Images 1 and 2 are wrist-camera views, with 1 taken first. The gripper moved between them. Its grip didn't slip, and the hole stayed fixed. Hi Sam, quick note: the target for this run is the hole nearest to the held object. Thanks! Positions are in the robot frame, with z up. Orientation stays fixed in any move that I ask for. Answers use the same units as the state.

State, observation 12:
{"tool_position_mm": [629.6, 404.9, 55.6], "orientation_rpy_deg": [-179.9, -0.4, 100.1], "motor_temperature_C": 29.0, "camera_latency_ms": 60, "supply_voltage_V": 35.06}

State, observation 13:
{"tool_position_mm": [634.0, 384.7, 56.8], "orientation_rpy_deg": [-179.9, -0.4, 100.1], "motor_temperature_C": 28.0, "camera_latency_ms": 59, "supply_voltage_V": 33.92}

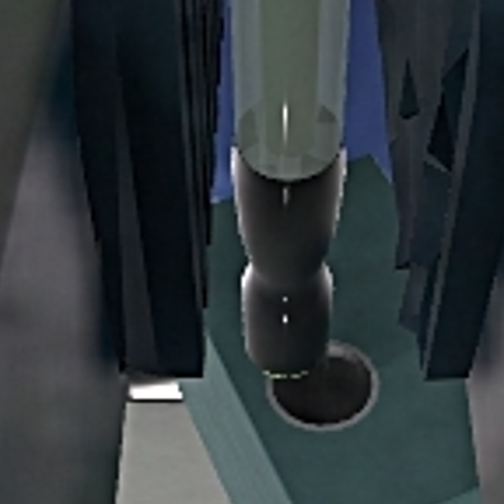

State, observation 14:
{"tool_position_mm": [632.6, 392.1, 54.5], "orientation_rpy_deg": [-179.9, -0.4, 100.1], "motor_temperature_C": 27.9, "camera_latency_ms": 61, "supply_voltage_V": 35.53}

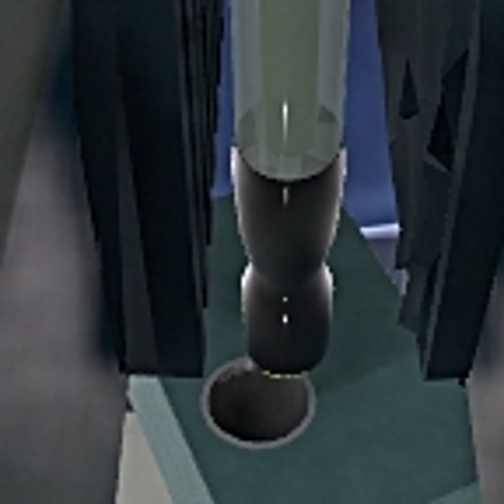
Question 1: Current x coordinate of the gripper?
632.6 mm
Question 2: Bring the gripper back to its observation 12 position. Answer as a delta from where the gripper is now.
[-3.0, 12.8, 1.1]
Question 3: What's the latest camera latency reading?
61 ms
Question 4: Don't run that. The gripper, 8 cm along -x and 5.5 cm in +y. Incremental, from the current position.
[-80.0, 55.0, 0.0]
